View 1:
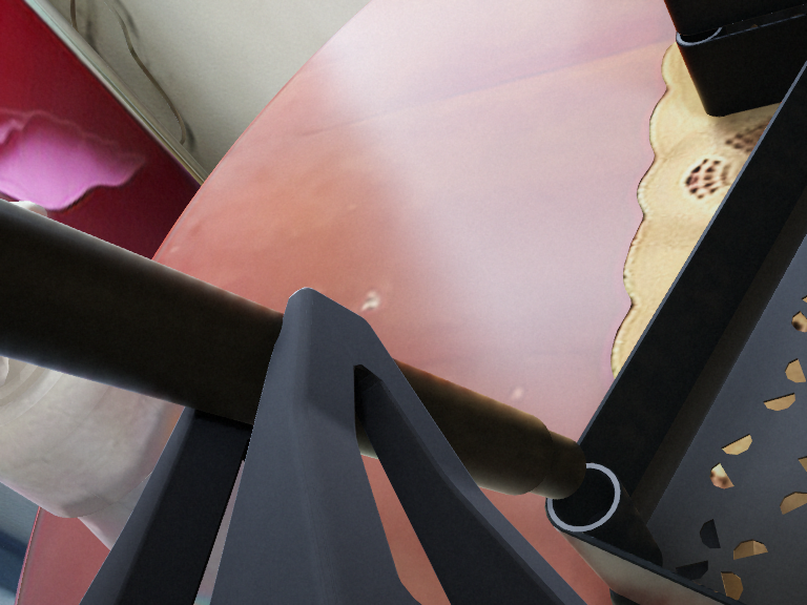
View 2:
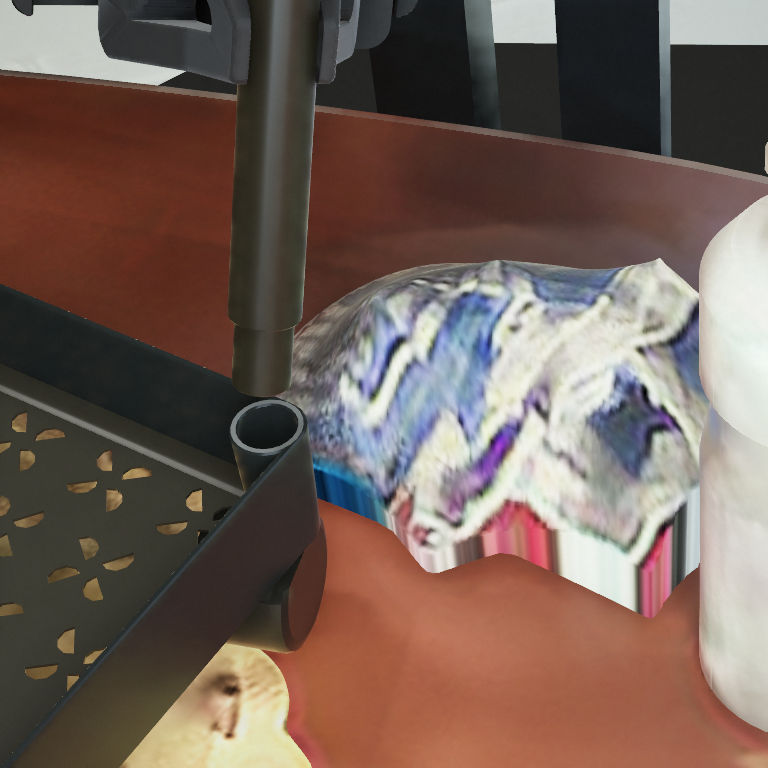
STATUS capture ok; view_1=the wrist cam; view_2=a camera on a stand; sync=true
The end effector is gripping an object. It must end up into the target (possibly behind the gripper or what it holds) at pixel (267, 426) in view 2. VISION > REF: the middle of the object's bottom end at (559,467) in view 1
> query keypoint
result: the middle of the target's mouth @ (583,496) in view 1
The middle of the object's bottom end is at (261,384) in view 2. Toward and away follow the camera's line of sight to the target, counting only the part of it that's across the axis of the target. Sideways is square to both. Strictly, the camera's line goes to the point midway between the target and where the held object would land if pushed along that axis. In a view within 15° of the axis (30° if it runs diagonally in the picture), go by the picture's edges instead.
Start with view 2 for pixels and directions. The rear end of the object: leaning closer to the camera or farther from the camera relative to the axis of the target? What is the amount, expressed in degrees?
17° farther

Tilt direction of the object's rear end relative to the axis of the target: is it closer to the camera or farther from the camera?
farther

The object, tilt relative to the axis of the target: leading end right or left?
left

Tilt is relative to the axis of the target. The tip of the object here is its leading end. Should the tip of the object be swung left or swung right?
It should be swung right.

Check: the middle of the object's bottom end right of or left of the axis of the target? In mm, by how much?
0.5 mm right

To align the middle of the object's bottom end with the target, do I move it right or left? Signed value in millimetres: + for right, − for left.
-0.5

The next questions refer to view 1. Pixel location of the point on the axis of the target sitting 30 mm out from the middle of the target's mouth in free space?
(531,425)

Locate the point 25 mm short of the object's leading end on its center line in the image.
(496,446)

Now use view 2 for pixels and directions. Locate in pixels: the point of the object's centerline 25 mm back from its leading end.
(266,284)

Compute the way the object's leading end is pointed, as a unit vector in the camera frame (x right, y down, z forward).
[-0.07, 0.90, 0.44]

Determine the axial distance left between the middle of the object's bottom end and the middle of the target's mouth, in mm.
13.4

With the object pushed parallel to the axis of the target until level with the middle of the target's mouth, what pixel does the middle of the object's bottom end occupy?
(269,425)

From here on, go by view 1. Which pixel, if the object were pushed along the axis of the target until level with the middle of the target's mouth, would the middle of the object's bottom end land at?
(581,497)
